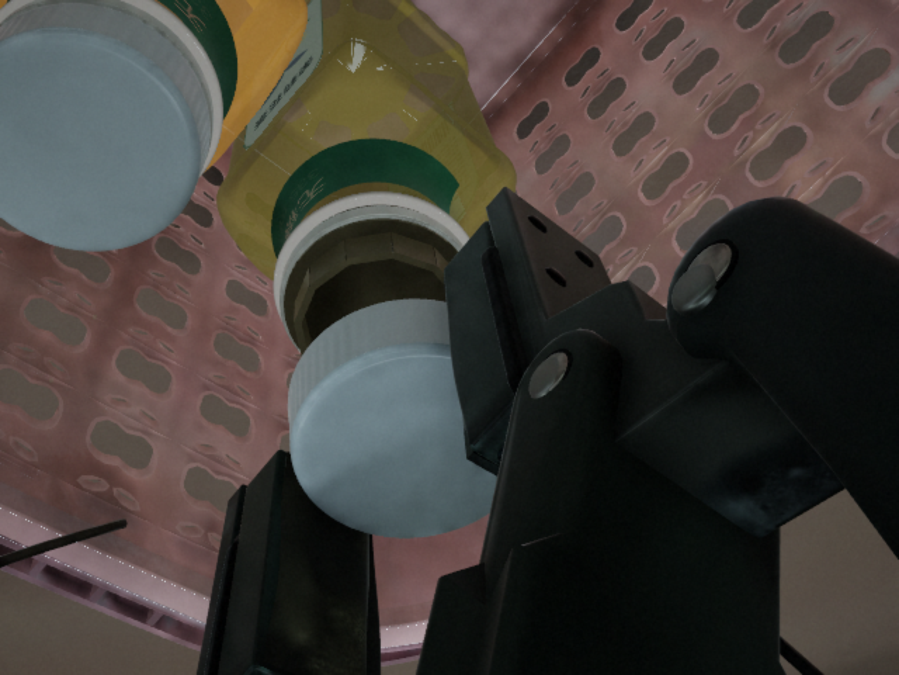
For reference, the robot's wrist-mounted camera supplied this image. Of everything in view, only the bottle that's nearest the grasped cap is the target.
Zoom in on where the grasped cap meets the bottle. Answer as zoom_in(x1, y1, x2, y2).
zoom_in(90, 110, 580, 600)
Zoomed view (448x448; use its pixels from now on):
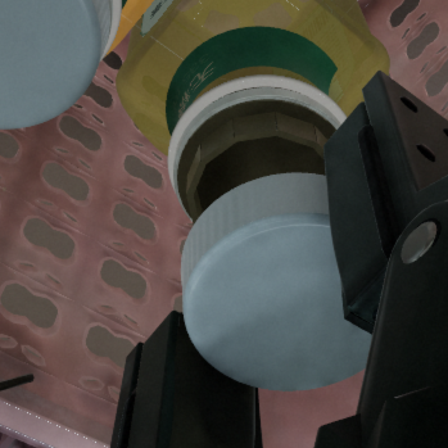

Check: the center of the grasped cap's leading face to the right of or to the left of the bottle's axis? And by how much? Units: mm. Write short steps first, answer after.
Leading end at [292, 265], bottle at [267, 201]
Gap along the axis ≈ 29.2 mm
Pushed straight on, it lands at [279, 179]
Its miss has a component of 14.6 px to the right
Scale that way ≈ 4.86 px/mm
Offset = 14.6 / 4.86 = 3.0 mm
Answer: 3.0 mm right

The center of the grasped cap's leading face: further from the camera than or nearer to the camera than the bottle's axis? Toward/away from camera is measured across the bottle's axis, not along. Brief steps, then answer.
Leading end at [292, 265], bottle at [267, 201]
Gap along the axis ≈ 29.2 mm
Pushed straight on, it lands at [279, 179]
Its miss has a component of 20.2 px nearer to the camera
Scale that way ≈ 4.09 px/mm
Offset = 20.2 / 4.09 = 4.9 mm
Answer: Nearer

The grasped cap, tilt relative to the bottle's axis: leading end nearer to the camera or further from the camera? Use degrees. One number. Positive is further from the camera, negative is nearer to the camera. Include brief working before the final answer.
If it were straight, the grasped cap would be seen about 37° from end-on
It's seen about 37° from end-on
Its back end leans 37 - 37 = 0°
Answer: 0
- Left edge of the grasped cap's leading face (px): [182, 279]
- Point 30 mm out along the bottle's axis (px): [278, 292]
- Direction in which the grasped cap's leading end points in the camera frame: [-0.11, -0.55, 0.83]
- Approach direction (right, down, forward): [-0.12, -0.55, 0.83]
